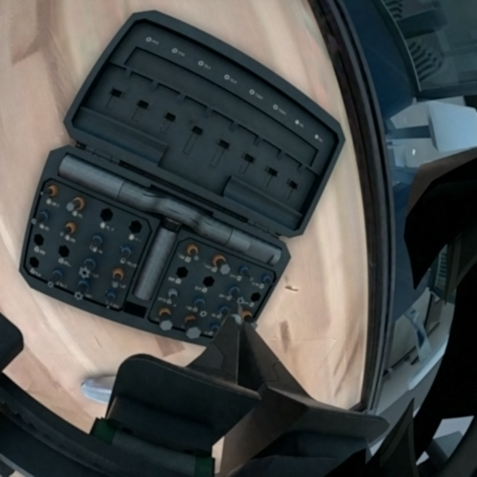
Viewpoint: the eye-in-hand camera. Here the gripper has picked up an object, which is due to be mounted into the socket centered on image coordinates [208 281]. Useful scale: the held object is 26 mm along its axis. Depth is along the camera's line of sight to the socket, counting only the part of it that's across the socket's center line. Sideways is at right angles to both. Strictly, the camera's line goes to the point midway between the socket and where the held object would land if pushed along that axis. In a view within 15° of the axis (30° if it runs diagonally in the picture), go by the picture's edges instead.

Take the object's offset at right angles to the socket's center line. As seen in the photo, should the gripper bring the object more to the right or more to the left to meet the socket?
It should bring it more to the left.
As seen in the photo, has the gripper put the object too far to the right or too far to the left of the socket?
It has put it too far to the right.
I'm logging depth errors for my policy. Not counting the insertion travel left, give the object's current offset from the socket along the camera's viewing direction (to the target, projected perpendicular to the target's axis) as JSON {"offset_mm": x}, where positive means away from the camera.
{"offset_mm": 6.0}
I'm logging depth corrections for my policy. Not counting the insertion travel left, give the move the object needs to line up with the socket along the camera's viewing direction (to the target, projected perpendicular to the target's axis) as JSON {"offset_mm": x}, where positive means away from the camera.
{"offset_mm": -6.0}
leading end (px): (235, 307)
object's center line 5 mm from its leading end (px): (235, 313)
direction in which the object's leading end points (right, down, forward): [0.01, -0.36, 0.93]
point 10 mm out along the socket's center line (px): (212, 288)
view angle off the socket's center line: 28°
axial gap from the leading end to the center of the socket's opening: 29.1 mm
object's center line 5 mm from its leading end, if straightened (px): (238, 312)
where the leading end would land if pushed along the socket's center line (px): (221, 284)
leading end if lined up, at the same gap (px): (220, 305)
